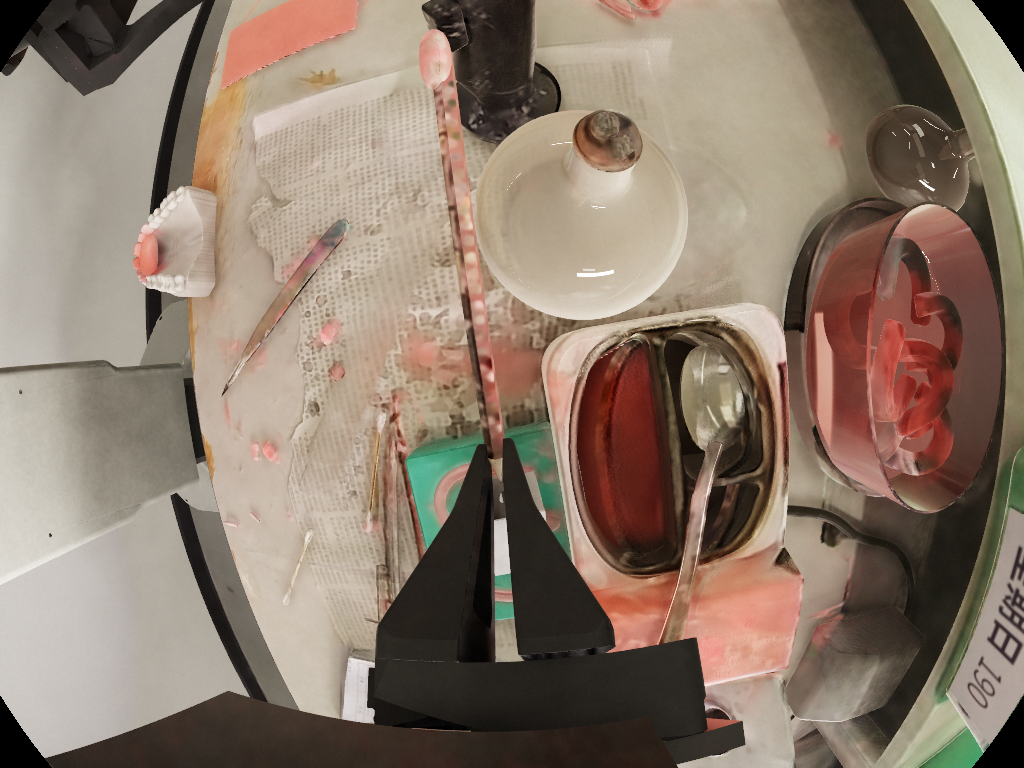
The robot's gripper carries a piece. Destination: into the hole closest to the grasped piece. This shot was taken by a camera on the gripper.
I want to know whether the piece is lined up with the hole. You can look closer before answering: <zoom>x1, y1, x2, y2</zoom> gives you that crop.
<zoom>440, 410, 570, 540</zoom>
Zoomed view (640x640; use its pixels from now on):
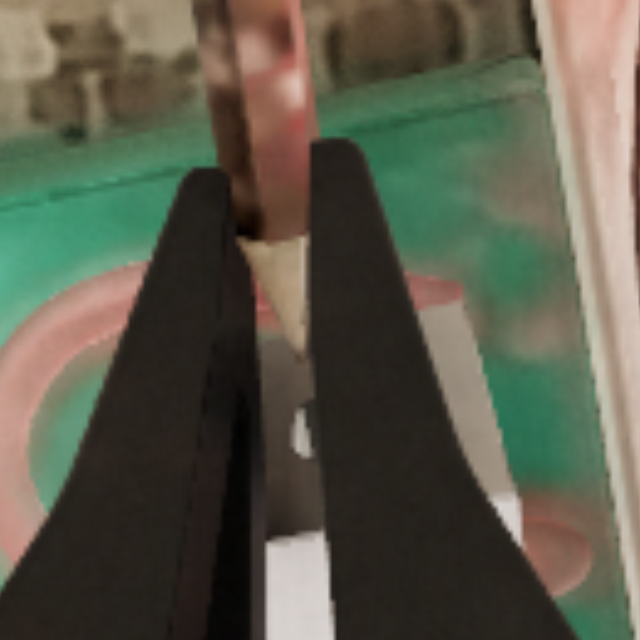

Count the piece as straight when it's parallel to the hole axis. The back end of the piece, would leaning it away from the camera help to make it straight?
No
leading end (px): (303, 360)
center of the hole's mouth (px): (348, 427)
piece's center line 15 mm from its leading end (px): (273, 179)
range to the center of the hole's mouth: 15.6 cm
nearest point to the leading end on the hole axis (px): (334, 354)
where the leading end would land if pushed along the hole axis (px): (318, 432)
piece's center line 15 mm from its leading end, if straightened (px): (272, 214)
